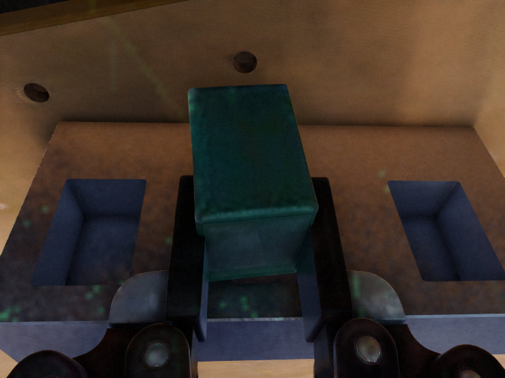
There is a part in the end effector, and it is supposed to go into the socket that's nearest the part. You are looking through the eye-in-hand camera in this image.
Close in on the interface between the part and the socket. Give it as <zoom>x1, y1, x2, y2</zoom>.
<zoom>70, 40, 380, 350</zoom>
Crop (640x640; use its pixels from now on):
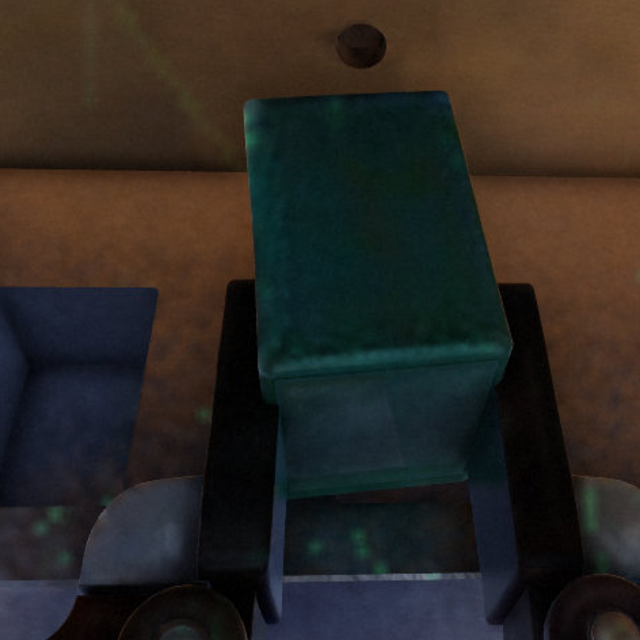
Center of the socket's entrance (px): [420, 384]
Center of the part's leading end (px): [358, 371]
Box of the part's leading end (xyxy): [264, 262, 469, 504]
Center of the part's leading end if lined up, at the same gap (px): [423, 364]
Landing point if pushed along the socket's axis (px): [357, 390]
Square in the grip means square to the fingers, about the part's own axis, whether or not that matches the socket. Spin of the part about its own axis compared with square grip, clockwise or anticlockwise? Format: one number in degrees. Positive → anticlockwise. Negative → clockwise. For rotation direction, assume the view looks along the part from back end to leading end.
5
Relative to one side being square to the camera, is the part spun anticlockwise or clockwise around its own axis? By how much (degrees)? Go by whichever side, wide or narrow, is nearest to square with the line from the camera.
9° anticlockwise
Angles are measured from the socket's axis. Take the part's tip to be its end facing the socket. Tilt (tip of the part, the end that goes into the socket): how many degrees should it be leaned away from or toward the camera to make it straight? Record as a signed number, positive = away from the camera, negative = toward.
-6°
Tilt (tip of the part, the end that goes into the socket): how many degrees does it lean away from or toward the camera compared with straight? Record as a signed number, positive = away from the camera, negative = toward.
6°
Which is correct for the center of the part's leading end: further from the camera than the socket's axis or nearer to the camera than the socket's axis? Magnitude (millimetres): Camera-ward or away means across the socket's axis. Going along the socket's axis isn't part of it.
2.7 mm nearer
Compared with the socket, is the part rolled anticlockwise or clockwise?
Anticlockwise
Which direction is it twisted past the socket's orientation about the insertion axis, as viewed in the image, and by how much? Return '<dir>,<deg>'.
counterclockwise,5
